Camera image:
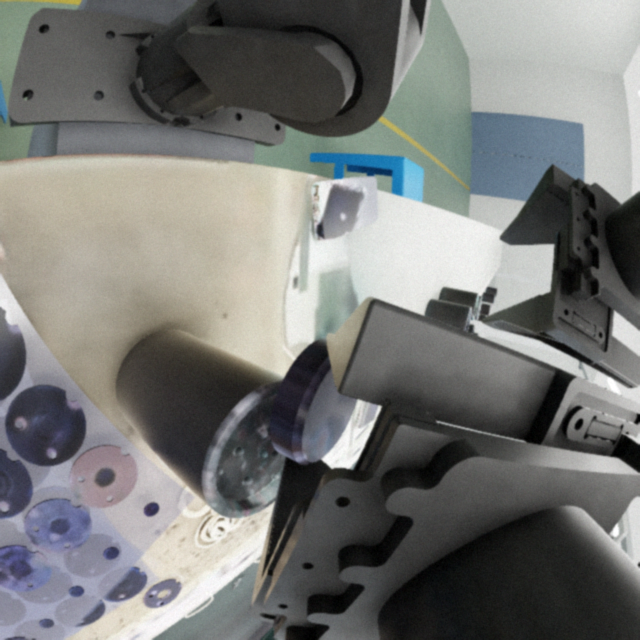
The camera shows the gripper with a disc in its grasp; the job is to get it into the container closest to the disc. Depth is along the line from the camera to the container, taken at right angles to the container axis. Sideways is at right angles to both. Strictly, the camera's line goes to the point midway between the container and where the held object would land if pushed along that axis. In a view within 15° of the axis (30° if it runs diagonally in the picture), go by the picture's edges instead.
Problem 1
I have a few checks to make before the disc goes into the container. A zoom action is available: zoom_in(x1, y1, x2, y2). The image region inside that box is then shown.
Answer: zoom_in(70, 180, 450, 560)
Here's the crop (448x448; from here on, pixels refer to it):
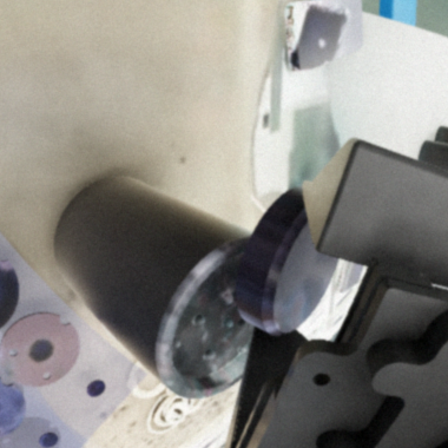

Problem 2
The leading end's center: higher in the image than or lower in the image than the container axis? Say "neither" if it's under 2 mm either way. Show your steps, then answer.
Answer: Leading end at (283, 257), container at (236, 324)
Gap along the axis ≈ 3.0 mm
Pushed straight in, it lands at (277, 254)
Its miss has a component of 81.4 px toward the top of the picture
Scale that way ≈ 2.52 px/mm
Offset = 81.4 / 2.52 = 32.3 mm
Answer: Higher

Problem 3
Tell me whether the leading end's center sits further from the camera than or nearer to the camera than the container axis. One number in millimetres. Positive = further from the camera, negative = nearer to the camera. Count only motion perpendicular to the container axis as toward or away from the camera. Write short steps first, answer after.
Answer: Leading end at (283, 257), container at (236, 324)
Gap along the axis ≈ 3.0 mm
Pushed straight in, it lands at (277, 254)
Its miss has a component of 3.7 px further from the camera
Scale that way ≈ 1.33 px/mm
Offset = 3.7 / 1.33 = 2.8 mm
Answer: 2.8

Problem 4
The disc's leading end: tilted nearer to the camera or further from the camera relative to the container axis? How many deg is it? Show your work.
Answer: If it were straight, the disc would be seen about 60° from end-on
It's seen about 65° from end-on
Its rear end leans 65 - 60 = 5° further from the camera, so its leading end points nearer to the camera
Answer: 5° nearer

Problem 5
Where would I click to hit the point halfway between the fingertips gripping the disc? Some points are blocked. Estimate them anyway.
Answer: (294, 255)

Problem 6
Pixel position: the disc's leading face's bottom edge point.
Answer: (249, 323)

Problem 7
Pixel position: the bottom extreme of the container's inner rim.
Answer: (200, 391)

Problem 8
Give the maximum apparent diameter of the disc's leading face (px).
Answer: 147

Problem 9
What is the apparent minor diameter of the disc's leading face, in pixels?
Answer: 65

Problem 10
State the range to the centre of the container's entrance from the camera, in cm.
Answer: 14.6 cm

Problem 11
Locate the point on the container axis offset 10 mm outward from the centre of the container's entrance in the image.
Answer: (255, 336)

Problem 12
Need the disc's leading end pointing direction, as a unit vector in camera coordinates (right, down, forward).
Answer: [-0.85, -0.24, 0.48]

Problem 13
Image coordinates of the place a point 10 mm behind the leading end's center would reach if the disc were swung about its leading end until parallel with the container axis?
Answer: (304, 266)
